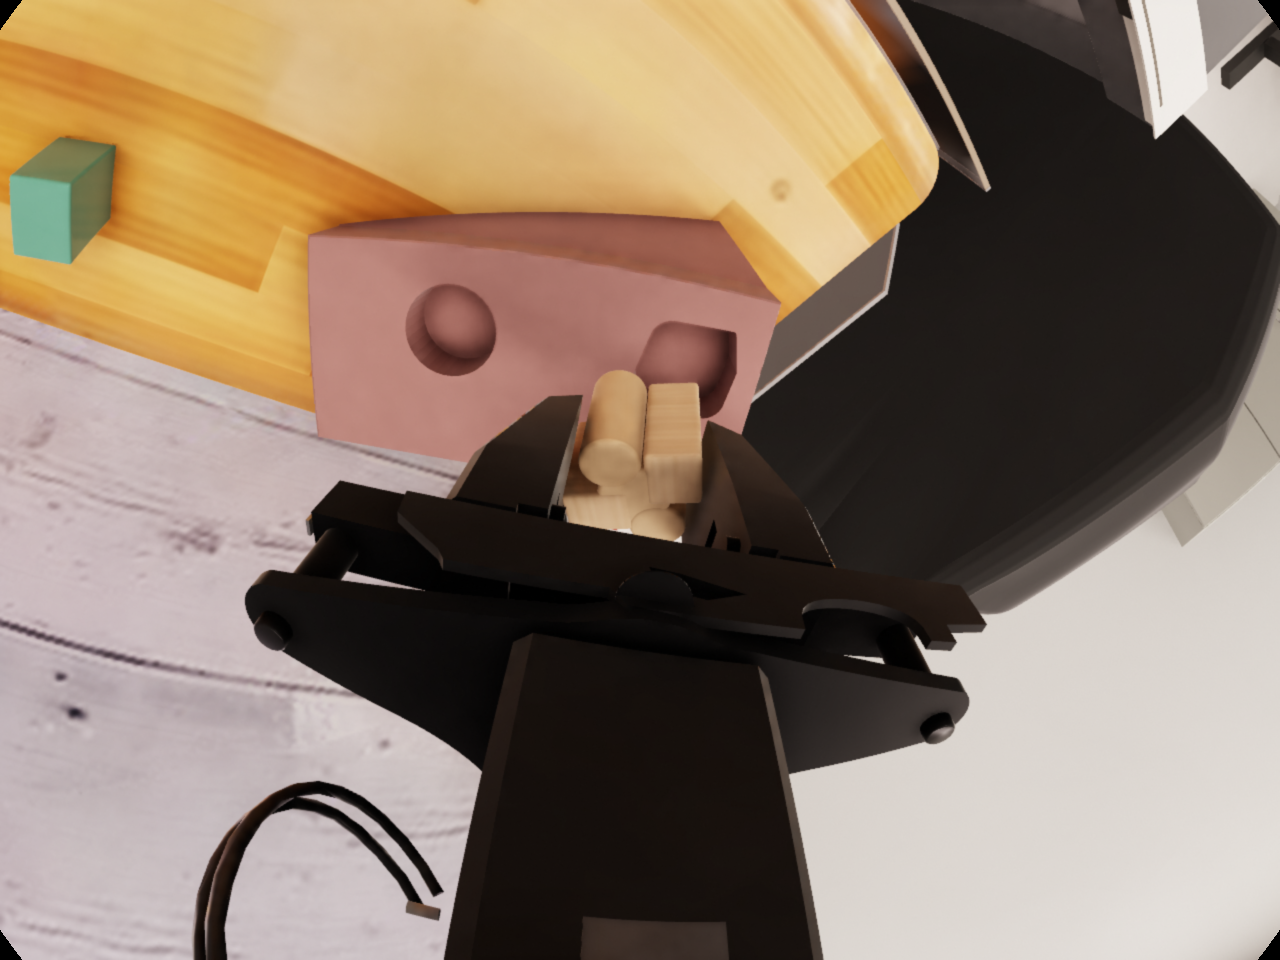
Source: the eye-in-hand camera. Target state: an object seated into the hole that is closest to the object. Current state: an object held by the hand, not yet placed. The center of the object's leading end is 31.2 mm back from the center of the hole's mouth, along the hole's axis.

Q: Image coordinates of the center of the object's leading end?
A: x=639, y=420
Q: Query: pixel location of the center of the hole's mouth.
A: x=686, y=370
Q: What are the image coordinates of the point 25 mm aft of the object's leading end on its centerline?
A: x=632, y=493
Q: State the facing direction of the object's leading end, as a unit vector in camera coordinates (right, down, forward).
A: [0.06, -0.67, 0.74]
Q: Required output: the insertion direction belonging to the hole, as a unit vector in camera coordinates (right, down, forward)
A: [0.01, -0.54, 0.84]
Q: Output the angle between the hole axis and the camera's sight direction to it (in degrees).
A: 21°
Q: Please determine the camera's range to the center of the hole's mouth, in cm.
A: 15.7 cm
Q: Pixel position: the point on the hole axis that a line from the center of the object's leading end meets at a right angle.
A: x=695, y=417
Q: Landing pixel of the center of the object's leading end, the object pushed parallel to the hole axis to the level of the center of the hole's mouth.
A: x=639, y=372
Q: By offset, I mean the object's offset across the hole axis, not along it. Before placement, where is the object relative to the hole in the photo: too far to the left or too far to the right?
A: It's too far to the left.
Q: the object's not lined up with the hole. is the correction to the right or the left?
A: to the right
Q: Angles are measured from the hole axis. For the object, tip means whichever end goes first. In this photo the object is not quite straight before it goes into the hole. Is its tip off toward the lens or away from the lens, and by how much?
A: Toward the lens, 10°
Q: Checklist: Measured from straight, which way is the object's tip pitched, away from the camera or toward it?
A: The tip is pitched 10° toward the camera.
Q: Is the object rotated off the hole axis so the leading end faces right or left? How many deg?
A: Right, 4°
